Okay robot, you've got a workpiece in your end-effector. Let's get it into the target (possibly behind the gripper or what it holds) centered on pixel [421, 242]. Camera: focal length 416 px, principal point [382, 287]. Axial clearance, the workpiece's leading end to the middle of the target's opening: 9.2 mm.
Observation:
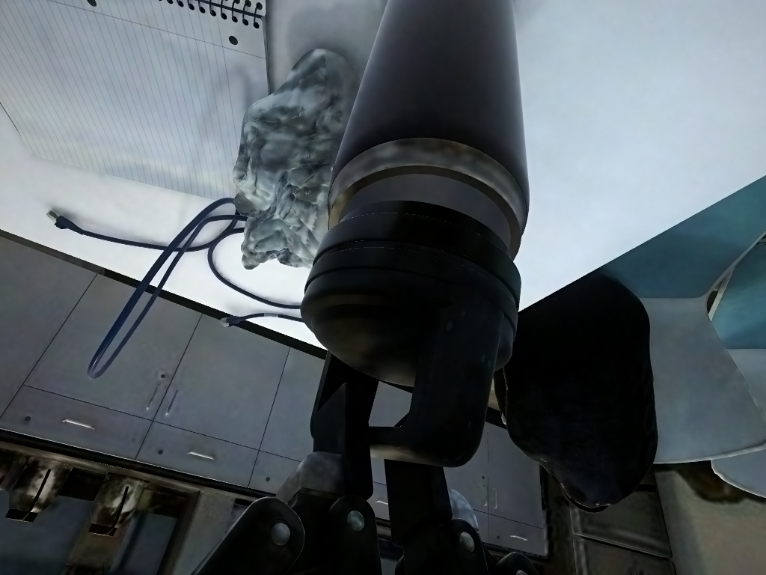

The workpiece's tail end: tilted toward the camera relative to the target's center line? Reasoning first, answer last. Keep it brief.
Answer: If it were straight, the workpiece would be seen about 50° from end-on
It's seen about 59° from end-on
Its tail end leans 59 - 50 = 9° away from the camera, so its leading end points toward the camera
So: No

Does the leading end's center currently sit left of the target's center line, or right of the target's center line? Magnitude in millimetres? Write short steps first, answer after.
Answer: Leading end at [420, 258], target at [421, 242]
Gap along the axis ≈ 9.2 mm
Pushed straight in, it lands at [422, 240]
Its miss has a component of 0.6 px right
Scale that way ≈ 2.45 px/mm
Offset = 0.6 / 2.45 = 0.2 mm
So: 0.2 mm right

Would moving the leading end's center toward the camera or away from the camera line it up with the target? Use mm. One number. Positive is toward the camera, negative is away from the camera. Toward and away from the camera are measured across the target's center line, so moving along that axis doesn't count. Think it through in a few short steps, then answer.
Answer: Leading end at [420, 258], target at [421, 242]
Gap along the axis ≈ 9.2 mm
Pushed straight in, it lands at [422, 240]
Its miss has a component of 1.9 px toward the camera
Scale that way ≈ 1.64 px/mm
Offset = 1.9 / 1.64 = 1.2 mm
So: -1.2

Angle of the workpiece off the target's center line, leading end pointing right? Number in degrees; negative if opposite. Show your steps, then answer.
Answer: Leading end at [420, 258]
50 mm back along its center line: [392, 380]
If it were straight, that would be at [406, 375]
The difference has a component of 13.1 px left
At about 2.99 px/mm, that's 13.1 / 2.99 = 4.4 mm
Its tail end leans asin(4.4 / 50) = 5° that way, so its leading end points right
So: +5

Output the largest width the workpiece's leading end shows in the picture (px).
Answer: 179

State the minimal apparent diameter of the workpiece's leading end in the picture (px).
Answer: 93

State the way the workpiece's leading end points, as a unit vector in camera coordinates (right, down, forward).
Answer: [0.23, -0.87, 0.43]

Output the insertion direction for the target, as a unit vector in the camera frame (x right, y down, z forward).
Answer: [0.14, -0.81, 0.57]

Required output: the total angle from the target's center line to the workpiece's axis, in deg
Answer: 10
